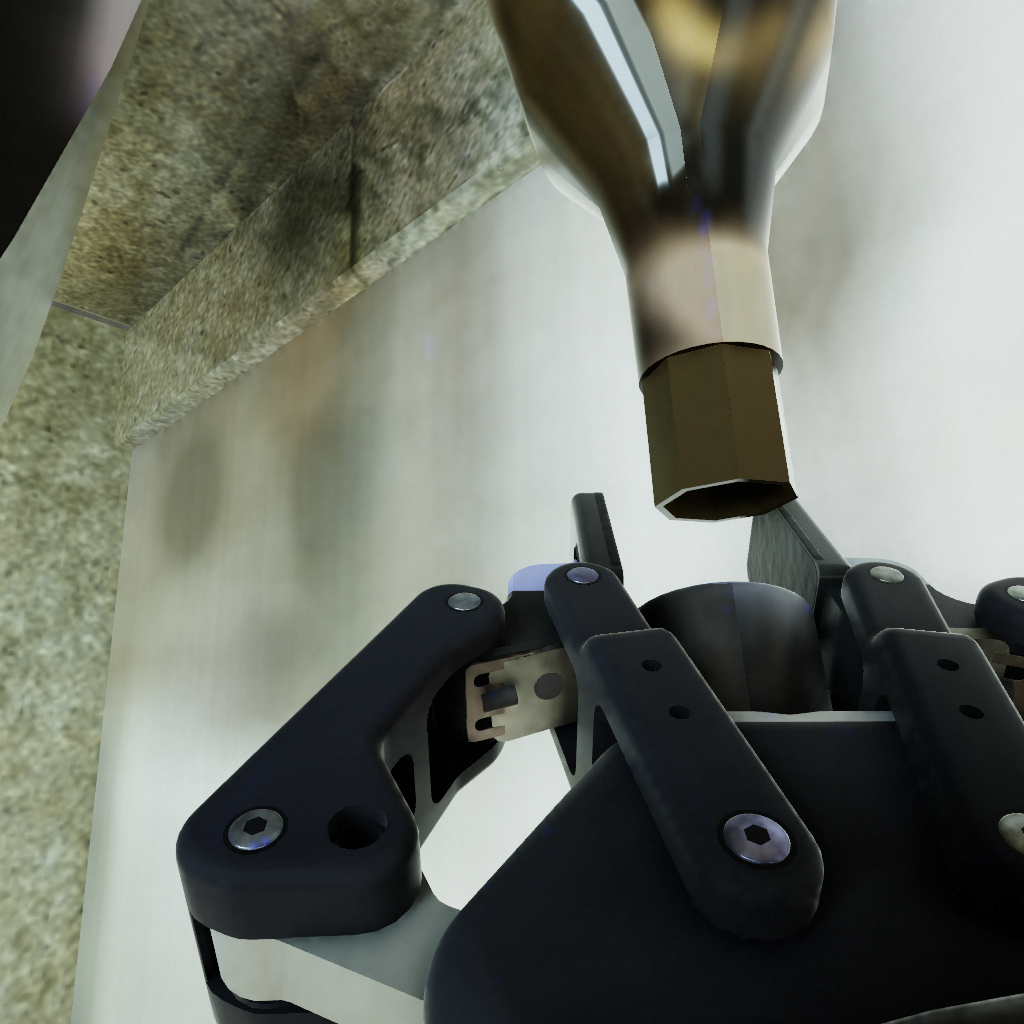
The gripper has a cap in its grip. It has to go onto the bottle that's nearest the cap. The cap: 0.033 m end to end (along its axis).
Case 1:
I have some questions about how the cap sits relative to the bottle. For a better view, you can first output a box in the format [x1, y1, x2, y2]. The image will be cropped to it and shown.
[500, 410, 850, 760]
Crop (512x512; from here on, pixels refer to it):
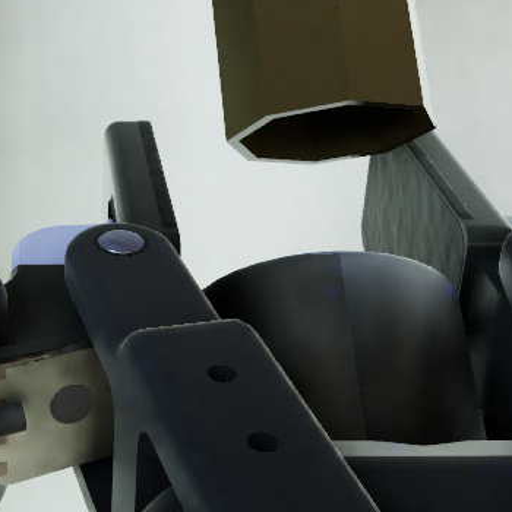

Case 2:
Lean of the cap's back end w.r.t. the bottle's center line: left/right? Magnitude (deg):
right, 1°

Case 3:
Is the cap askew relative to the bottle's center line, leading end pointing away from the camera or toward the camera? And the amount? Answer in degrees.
away, 13°

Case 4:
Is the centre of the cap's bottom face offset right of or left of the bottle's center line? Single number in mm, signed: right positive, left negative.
-4.0

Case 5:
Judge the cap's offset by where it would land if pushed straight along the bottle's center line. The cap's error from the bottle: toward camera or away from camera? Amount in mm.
Toward camera, 3.9 mm.

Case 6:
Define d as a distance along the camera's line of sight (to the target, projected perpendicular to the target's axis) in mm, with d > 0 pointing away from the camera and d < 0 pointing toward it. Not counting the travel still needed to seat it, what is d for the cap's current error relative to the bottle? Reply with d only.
-3.9

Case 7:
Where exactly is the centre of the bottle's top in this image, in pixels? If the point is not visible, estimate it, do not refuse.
[330, 135]

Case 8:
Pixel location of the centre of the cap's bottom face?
[317, 302]

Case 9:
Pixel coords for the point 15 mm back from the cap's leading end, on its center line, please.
[333, 428]

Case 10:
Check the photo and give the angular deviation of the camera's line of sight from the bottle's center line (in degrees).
73°

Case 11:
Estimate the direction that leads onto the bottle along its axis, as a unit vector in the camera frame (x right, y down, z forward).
[-0.04, -0.95, 0.30]

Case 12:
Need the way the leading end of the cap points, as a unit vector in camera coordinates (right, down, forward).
[0.01, -0.86, 0.51]

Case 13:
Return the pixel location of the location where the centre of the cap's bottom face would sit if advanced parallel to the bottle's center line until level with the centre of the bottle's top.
[296, 130]
